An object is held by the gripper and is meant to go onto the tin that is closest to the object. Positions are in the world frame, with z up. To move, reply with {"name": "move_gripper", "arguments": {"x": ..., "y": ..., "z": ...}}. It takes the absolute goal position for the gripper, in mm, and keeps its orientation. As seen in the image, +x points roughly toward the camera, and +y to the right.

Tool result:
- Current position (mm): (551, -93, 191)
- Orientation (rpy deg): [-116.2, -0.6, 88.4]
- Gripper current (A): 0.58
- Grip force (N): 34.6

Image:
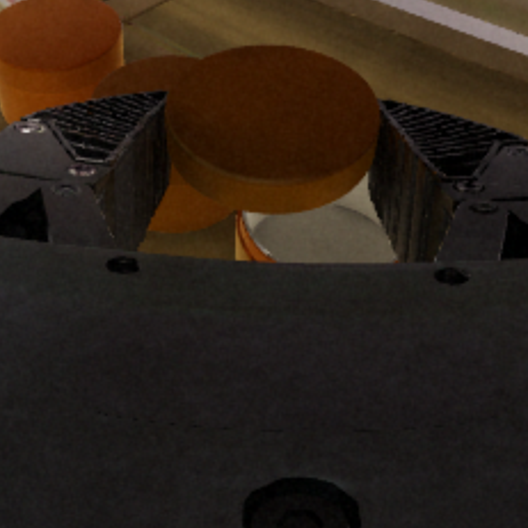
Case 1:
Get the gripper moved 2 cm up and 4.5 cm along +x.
{"name": "move_gripper", "arguments": {"x": 596, "y": -93, "z": 211}}
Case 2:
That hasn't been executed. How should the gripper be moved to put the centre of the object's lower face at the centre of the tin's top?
{"name": "move_gripper", "arguments": {"x": 552, "y": -75, "z": 165}}
